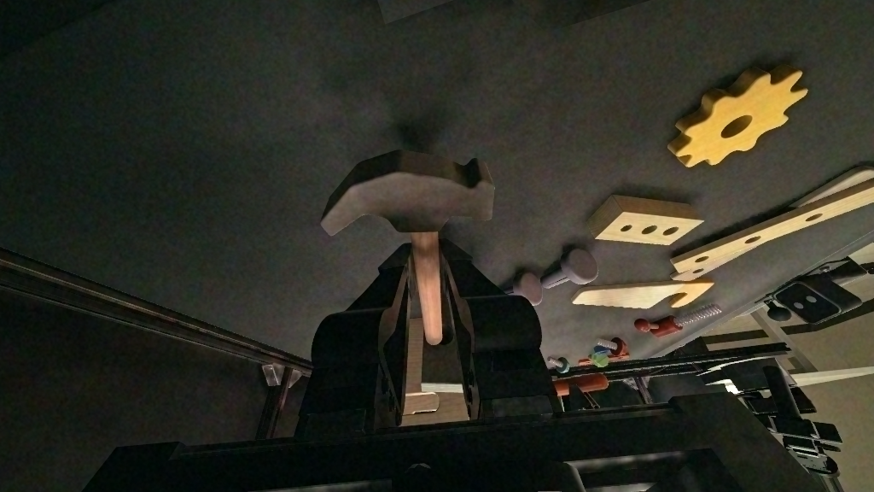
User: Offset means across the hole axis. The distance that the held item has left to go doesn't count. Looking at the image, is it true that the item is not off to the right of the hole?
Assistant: Yes
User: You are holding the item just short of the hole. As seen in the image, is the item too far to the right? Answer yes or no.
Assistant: No
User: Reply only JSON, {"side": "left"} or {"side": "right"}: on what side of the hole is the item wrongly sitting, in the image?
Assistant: {"side": "left"}
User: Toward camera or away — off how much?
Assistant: 4.8 mm toward the camera.
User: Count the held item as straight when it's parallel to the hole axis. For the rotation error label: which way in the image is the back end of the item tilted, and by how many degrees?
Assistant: Left, 5°
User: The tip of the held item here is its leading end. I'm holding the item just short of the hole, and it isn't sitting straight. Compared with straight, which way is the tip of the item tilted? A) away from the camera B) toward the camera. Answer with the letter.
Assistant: B
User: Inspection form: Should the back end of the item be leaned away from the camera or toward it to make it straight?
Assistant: The back end should be leaned 6° toward the camera.
